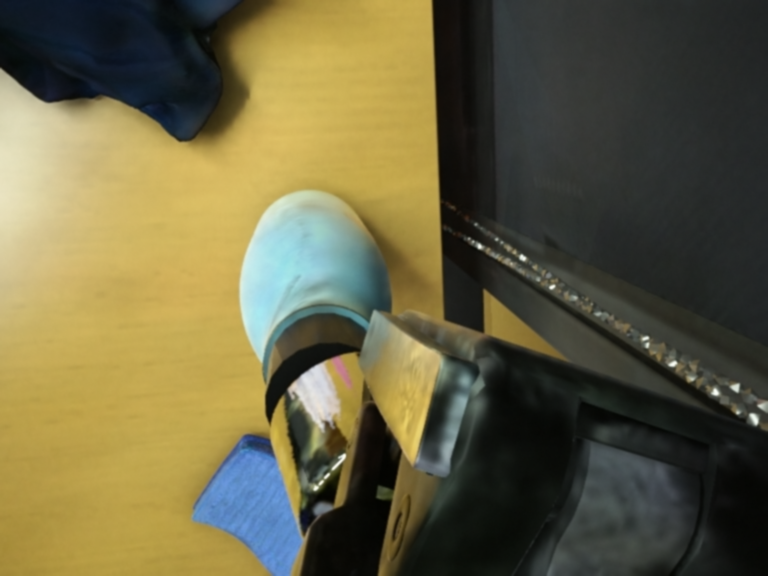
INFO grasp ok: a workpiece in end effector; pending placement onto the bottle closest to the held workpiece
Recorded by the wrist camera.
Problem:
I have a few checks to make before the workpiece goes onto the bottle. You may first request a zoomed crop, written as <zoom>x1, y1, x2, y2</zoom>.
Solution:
<zoom>220, 260, 520, 560</zoom>
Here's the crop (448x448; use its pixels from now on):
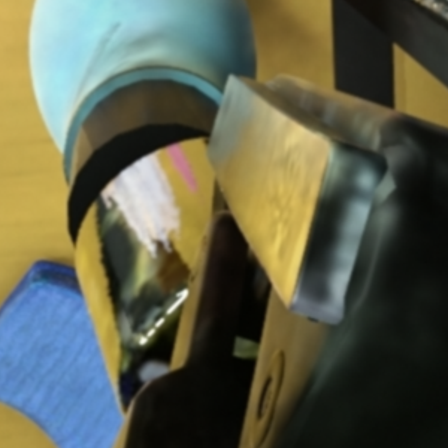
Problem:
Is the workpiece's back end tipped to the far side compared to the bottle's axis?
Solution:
Yes
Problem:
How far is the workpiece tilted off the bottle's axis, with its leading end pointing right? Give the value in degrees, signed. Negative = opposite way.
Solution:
-11
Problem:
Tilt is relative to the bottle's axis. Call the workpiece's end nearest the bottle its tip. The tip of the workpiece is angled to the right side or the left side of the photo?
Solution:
It is angled to the left side.
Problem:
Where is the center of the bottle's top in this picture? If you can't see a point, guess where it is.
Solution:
[162, 213]
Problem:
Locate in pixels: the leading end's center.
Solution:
[191, 235]
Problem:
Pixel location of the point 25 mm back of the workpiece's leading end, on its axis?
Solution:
[244, 344]
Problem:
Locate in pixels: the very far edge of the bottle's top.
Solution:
[176, 299]
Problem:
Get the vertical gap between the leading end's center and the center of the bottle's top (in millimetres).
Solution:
12.4 mm
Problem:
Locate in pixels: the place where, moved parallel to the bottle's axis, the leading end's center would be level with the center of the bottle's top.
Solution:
[186, 206]
